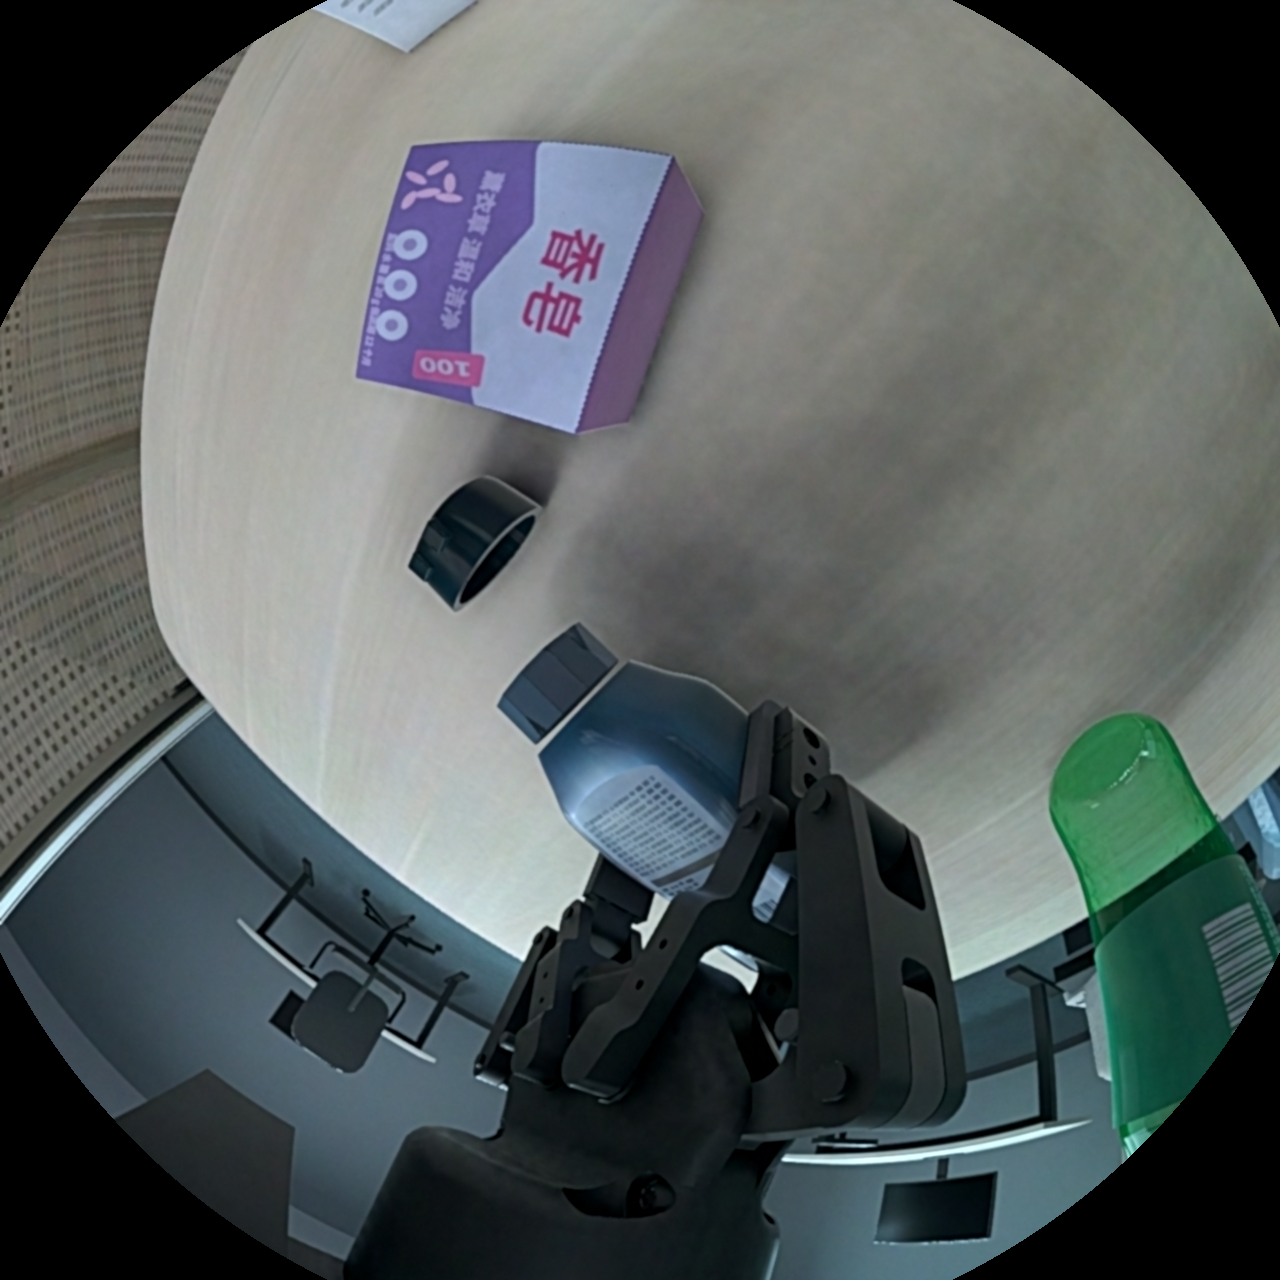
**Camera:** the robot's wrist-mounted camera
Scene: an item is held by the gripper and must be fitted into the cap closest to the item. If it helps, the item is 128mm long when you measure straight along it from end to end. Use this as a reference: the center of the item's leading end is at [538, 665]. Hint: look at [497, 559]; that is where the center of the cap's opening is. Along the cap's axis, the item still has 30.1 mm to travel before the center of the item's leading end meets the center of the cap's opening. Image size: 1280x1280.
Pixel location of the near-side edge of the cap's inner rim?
[490, 548]
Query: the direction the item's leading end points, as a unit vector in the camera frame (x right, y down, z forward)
[-0.72, -0.70, 0.04]
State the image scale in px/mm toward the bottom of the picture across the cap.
3.3
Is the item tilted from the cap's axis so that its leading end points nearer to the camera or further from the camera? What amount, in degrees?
9.6° further
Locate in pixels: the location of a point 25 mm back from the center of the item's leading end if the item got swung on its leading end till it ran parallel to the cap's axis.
[603, 718]
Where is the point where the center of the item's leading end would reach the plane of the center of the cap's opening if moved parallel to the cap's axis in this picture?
[462, 600]
